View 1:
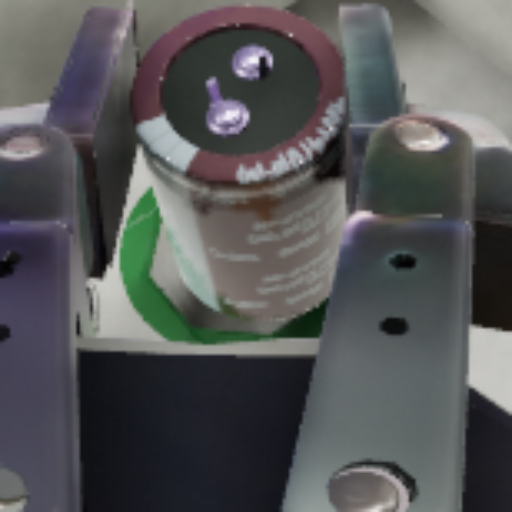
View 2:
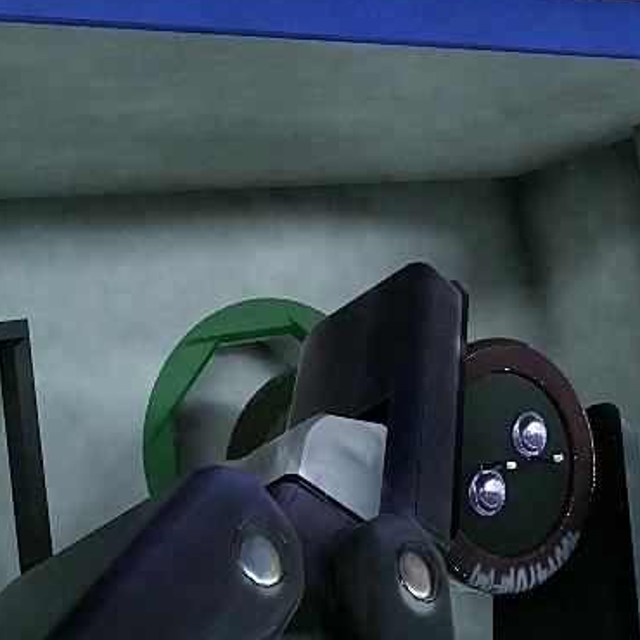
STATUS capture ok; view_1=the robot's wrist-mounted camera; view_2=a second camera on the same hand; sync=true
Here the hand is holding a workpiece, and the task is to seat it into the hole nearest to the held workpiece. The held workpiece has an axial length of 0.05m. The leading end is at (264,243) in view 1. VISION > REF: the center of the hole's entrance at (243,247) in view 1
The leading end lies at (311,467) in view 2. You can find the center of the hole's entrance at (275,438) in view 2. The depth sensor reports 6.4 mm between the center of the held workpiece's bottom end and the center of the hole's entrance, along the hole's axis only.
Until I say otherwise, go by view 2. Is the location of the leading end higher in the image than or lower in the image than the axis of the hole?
Lower
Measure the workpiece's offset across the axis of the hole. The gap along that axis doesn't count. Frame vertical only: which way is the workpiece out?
Toward the bottom
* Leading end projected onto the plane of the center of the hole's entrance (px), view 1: (267,262)
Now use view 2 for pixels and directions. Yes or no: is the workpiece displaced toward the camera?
No
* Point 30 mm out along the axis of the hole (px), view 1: (225,151)
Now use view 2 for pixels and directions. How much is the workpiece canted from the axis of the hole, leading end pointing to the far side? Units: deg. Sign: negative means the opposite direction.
1.0
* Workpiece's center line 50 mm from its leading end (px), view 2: (532,461)
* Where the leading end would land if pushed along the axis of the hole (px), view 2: (288,469)
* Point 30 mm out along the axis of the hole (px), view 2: (390,423)
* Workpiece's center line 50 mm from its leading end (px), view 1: (237,69)
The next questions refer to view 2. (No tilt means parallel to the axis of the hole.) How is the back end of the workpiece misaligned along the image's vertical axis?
Tilted down
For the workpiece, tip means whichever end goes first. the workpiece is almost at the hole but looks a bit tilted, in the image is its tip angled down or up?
its tip is angled up.
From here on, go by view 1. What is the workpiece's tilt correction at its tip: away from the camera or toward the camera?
The tip needs 2.2° toward the camera.
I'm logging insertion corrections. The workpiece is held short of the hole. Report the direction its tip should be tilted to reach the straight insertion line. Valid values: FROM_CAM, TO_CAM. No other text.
TO_CAM
